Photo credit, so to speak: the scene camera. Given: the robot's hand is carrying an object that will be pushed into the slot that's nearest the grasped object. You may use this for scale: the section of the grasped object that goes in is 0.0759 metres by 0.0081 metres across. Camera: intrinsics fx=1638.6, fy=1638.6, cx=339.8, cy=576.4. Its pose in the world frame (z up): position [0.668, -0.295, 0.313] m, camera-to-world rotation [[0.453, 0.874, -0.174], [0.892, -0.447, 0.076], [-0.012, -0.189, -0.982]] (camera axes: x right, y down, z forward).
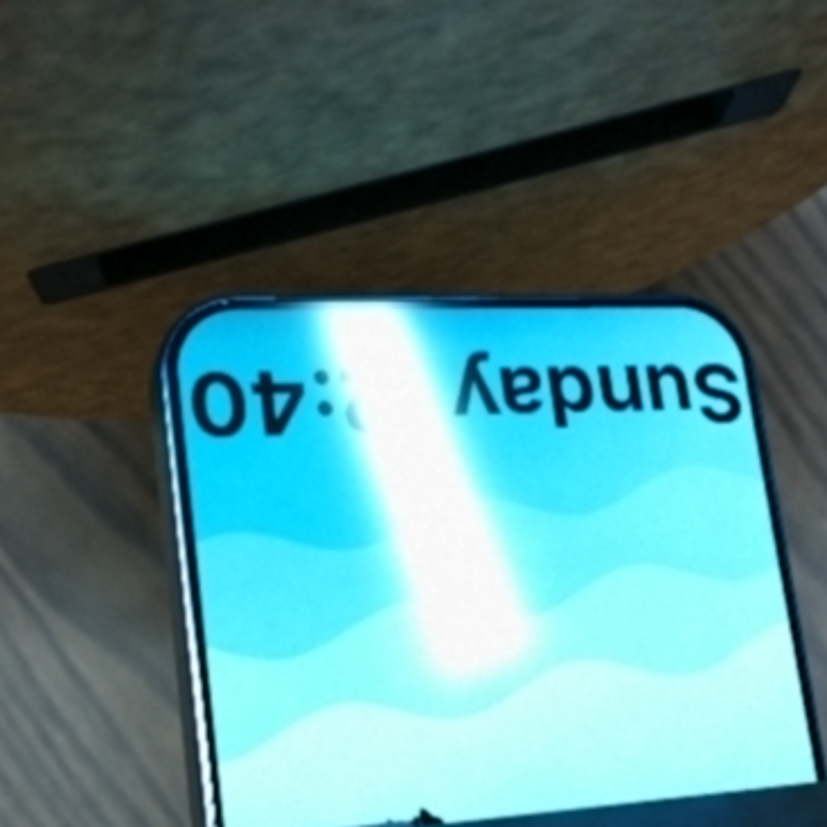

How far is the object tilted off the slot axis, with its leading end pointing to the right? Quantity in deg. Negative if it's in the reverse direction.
8

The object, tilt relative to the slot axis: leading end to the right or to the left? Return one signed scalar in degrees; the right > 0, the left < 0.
8

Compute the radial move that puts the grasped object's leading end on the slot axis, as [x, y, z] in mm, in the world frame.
[-0.3, -1.4, 7.7]

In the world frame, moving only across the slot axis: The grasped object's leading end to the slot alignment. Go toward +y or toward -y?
-y

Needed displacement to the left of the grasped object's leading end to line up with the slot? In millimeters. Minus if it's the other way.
0.2

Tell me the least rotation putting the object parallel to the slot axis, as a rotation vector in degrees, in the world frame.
[0, 1, 9]

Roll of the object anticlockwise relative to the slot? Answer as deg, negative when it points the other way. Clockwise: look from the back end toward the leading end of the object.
-17

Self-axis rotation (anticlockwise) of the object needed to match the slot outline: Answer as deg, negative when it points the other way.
17

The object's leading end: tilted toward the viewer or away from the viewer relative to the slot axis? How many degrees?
away, 2°

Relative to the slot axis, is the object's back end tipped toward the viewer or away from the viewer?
toward

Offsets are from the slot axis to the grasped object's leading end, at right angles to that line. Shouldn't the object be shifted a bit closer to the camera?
Yes

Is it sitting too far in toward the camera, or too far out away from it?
Too far out away from it
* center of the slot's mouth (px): (416,188)
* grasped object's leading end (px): (453,304)
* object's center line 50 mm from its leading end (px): (509,709)
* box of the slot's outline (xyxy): [93, 87, 737, 287]
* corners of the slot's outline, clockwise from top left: (93,256), (737,87), (719,125), (106,287)
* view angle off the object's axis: 69°
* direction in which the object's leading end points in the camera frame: [-0.12, -0.97, 0.21]

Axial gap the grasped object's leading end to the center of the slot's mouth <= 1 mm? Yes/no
no
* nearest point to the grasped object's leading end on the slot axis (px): (445,284)
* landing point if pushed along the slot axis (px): (425,212)
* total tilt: 9°
